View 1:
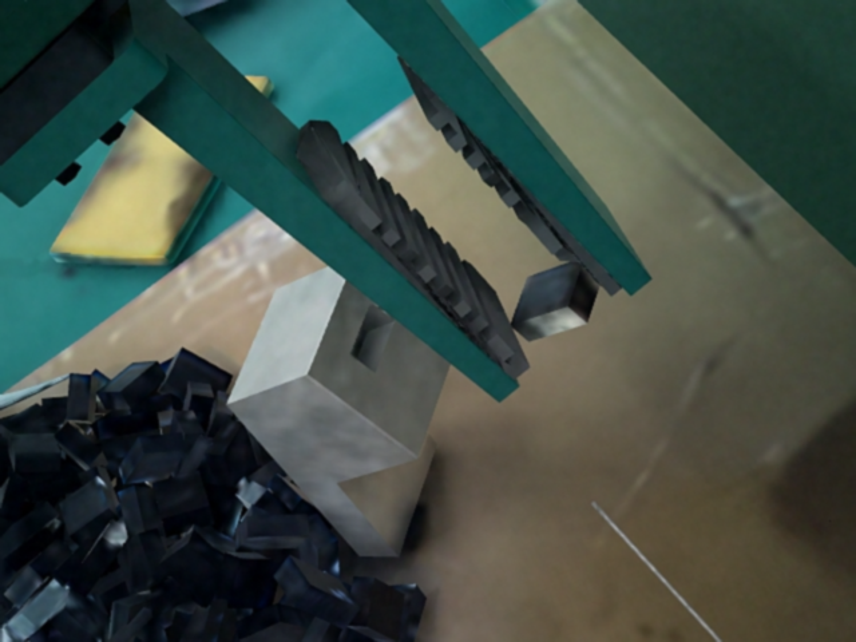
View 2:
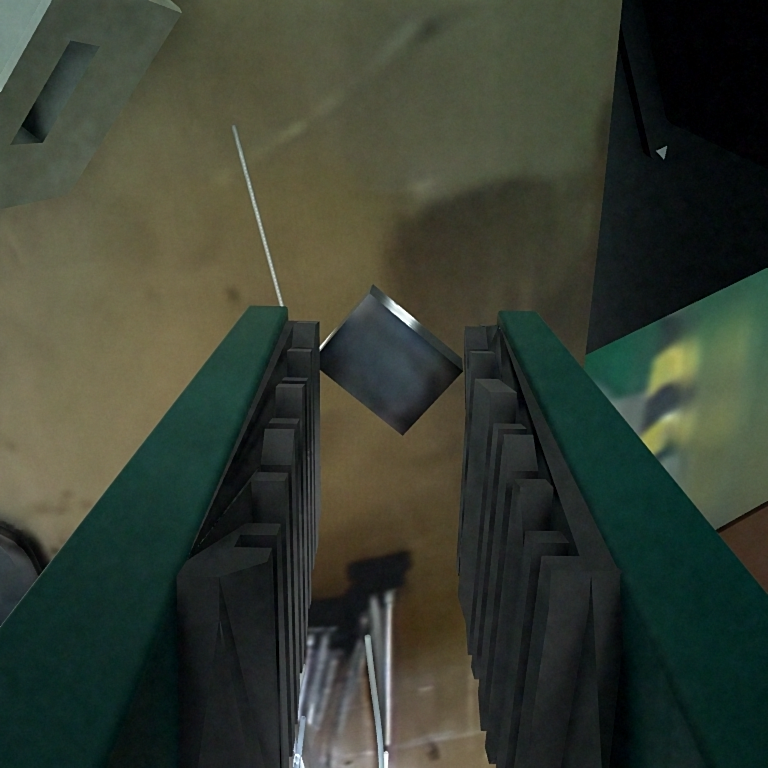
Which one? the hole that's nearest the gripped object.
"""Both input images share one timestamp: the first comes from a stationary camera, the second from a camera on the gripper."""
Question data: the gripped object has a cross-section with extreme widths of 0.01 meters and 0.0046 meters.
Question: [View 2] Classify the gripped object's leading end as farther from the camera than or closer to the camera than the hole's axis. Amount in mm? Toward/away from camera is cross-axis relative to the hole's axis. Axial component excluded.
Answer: 5.1 mm farther

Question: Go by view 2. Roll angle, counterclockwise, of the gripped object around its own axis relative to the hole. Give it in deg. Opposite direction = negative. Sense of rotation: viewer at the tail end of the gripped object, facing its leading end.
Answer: -1

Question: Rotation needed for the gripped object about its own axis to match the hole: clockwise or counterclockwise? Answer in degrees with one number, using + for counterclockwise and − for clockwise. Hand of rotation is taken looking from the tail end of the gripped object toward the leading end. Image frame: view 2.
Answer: 1

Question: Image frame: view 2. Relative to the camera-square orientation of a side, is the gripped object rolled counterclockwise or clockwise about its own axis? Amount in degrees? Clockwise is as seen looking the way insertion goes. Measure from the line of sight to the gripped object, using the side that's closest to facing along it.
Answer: 16 degrees counterclockwise
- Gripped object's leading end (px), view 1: [528, 309]
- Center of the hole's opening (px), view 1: [372, 337]
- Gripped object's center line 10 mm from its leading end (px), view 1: [572, 294]
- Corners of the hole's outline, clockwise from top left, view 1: [370, 302], [394, 321], [375, 373], [350, 354]
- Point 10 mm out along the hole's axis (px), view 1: [409, 323]
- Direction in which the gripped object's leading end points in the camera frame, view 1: [-0.66, 0.23, 0.72]
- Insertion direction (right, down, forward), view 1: [-0.65, 0.25, 0.72]
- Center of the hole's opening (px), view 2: [55, 94]
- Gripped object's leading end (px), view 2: [342, 322]
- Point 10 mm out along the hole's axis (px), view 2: [142, 164]
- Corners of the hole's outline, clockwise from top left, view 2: [70, 40], [100, 46], [42, 142], [10, 144]
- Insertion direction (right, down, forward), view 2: [-0.78, -0.61, -0.15]
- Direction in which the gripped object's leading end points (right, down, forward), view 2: [-0.77, -0.62, -0.17]
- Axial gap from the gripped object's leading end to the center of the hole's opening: 35.0 mm
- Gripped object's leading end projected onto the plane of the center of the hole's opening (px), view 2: [72, 107]
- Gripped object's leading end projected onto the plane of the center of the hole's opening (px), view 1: [390, 359]

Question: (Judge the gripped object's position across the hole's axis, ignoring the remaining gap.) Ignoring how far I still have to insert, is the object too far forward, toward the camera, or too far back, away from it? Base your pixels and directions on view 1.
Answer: It's too far back.
